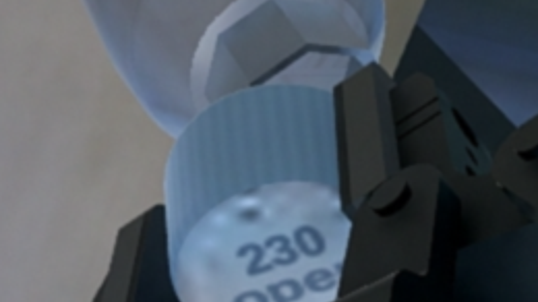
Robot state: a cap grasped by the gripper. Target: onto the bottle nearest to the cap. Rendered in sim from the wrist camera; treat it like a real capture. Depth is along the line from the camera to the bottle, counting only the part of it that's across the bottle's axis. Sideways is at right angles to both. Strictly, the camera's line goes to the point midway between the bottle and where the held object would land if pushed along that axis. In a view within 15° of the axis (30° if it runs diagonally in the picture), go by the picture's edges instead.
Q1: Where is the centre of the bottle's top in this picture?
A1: x=318, y=120

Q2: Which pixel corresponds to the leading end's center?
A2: x=279, y=174

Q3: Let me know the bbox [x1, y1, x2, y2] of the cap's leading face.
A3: [164, 79, 390, 261]

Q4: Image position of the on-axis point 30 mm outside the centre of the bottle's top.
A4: x=388, y=217

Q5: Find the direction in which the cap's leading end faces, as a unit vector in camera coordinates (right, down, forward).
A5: [-0.12, -0.58, 0.81]

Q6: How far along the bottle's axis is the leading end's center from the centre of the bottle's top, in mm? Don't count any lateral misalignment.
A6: 15.8 mm

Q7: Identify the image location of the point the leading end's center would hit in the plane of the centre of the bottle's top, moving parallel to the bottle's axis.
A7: x=248, y=125

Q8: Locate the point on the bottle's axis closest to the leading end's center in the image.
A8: x=353, y=168

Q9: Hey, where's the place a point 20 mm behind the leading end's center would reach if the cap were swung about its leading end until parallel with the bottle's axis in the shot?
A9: x=324, y=247

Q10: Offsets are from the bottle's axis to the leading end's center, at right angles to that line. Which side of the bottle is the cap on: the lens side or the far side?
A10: the lens side

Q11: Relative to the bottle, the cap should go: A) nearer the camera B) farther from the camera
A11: B

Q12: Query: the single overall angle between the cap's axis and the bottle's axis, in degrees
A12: 15 degrees
